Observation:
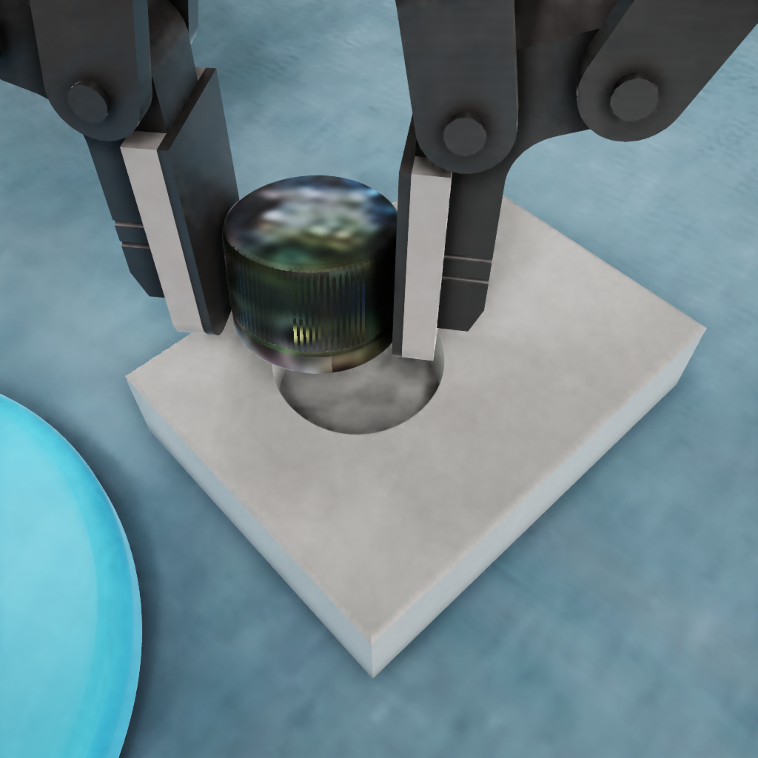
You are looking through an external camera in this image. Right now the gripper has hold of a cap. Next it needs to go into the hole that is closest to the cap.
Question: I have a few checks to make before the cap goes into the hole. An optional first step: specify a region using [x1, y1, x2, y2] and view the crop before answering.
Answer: [0, 100, 460, 560]
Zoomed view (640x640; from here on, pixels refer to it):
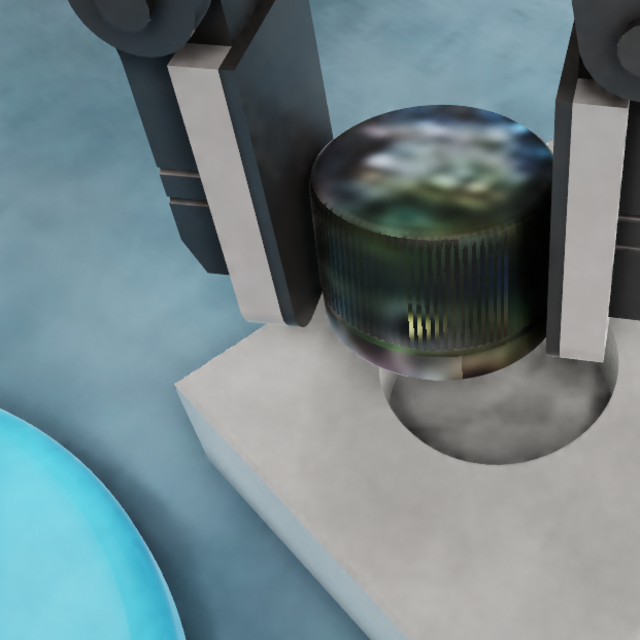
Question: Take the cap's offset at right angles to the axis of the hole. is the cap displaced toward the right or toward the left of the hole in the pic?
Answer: toward the left
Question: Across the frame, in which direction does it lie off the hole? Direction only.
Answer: left
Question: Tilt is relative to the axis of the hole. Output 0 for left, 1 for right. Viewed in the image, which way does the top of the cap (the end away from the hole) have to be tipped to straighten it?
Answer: 0
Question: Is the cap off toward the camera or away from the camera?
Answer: away from the camera
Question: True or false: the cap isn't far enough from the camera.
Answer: False
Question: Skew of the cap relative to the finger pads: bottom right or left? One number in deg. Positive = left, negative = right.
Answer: 0
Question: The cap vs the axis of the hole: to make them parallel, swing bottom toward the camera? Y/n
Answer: no
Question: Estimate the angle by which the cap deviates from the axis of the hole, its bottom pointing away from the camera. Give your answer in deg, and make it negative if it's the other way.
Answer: -12
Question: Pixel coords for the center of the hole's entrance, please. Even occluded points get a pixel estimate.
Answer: [497, 358]
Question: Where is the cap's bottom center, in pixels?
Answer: [442, 303]
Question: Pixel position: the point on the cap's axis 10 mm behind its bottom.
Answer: [440, 237]
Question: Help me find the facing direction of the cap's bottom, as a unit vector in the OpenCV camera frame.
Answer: [-0.02, 0.74, 0.68]
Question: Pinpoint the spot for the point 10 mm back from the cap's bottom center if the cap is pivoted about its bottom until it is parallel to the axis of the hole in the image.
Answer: [436, 249]
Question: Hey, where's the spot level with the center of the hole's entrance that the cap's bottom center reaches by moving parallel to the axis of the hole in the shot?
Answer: [447, 351]
